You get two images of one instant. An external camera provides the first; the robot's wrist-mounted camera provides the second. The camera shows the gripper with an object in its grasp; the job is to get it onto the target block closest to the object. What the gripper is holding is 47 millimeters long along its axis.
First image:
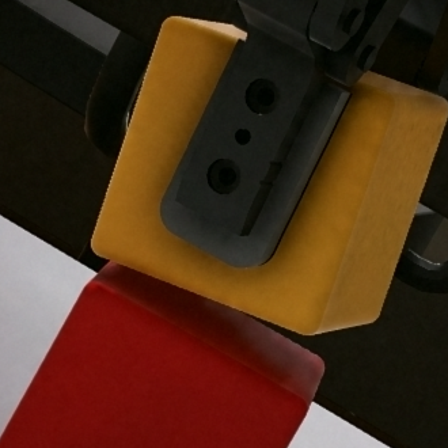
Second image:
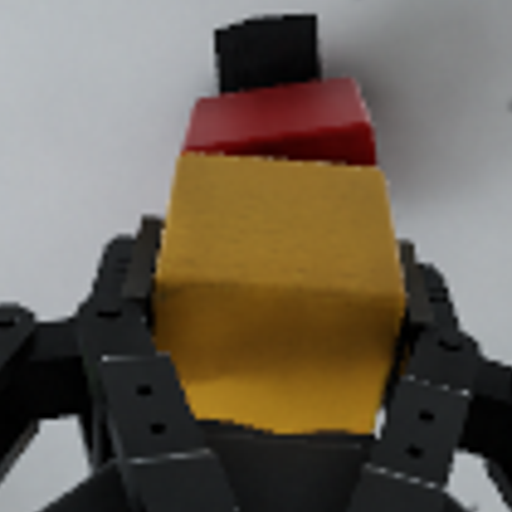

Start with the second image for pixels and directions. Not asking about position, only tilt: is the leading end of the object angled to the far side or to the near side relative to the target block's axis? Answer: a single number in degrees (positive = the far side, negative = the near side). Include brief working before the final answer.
If it were straight, the object would be seen about 25° from end-on
It's seen about 36° from end-on
Its rear end leans 36 - 25 = 11° to the far side, so its leading end points to the near side
Answer: -11
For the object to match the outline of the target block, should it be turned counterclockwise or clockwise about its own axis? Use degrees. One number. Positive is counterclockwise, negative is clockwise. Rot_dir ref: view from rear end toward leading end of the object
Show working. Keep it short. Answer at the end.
Across its leading end, its midline runs from [175, 233] to [370, 248]
Matched to the target block, that would run from [177, 252] to [370, 229]
So it's rolled about 14° clockwise
Answer: 14
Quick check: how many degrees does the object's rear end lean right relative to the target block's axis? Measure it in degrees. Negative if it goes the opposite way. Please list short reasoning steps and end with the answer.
Leading end at [273, 241]
30 mm back along its center line: [271, 324]
If it were straight, that would be at [273, 301]
The difference has a component of 2.2 px left
At about 4.74 px/mm, that's 2.2 / 4.74 = 0.5 mm
Its rear end leans asin(0.5 / 30) = 1° that way, so its leading end points right
Answer: -1
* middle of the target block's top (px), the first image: [214, 321]
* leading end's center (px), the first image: [235, 290]
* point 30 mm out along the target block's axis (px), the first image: [290, 186]
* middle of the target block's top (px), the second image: [289, 229]
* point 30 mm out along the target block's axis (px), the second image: [291, 286]
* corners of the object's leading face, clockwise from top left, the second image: [177, 148], [385, 165], [355, 322], [173, 308]
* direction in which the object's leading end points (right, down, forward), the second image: [0.10, -0.65, 0.76]
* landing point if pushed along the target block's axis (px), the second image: [273, 229]
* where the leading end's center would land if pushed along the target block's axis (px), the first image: [218, 318]
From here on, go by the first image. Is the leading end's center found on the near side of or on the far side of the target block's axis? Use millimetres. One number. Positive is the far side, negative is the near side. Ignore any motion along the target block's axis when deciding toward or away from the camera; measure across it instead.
3.9
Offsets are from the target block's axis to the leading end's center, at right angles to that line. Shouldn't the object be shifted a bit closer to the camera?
Yes
